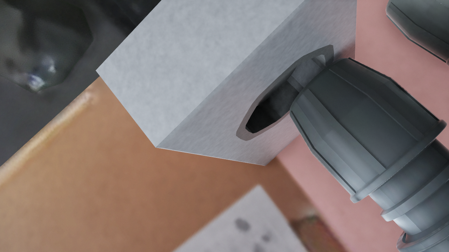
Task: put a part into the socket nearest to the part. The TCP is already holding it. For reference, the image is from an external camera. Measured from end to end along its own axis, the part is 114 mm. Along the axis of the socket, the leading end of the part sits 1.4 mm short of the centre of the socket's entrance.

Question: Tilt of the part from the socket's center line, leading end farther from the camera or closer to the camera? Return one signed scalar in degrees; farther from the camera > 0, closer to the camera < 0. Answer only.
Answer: -1
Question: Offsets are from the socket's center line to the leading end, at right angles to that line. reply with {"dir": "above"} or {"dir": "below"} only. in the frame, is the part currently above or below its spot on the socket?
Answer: {"dir": "above"}
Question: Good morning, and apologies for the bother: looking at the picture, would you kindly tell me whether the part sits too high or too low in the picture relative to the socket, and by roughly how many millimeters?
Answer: Too high, by 11.6 mm
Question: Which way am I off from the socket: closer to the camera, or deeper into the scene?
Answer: Deeper into the scene.
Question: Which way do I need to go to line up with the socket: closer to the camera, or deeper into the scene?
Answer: Closer to the camera.
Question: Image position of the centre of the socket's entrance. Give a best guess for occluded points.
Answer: (286, 96)
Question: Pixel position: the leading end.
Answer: (317, 86)
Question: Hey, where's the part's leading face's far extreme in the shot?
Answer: (321, 92)
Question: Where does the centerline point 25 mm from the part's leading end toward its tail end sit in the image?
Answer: (359, 127)
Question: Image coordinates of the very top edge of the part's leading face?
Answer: (347, 57)
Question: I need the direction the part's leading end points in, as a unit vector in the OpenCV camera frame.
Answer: [-0.63, -0.71, 0.31]
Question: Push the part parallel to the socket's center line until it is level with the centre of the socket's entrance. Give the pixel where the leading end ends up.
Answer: (314, 84)
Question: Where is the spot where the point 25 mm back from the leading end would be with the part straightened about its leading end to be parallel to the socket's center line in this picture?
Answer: (359, 127)
